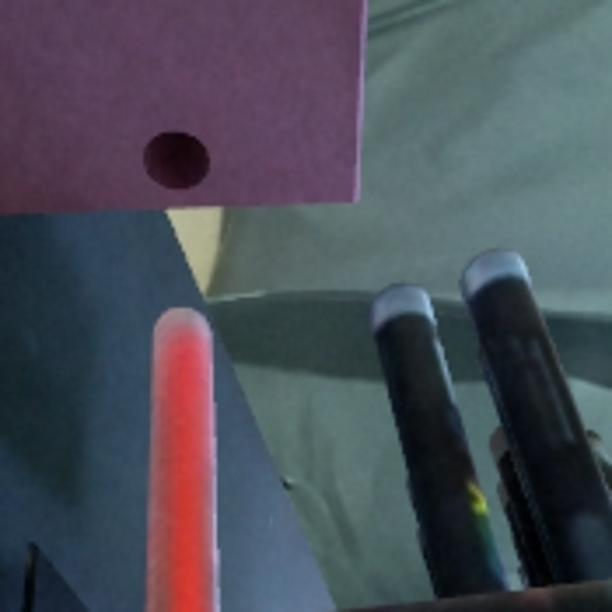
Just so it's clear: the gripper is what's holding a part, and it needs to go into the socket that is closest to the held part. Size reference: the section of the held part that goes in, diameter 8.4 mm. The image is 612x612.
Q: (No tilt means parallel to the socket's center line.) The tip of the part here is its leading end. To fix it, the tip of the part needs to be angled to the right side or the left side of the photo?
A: It needs to be angled to the right side.
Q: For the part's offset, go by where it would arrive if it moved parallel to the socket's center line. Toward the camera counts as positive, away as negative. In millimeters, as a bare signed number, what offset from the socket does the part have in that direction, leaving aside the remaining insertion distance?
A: -2.3
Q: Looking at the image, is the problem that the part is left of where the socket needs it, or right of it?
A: It's right of it.
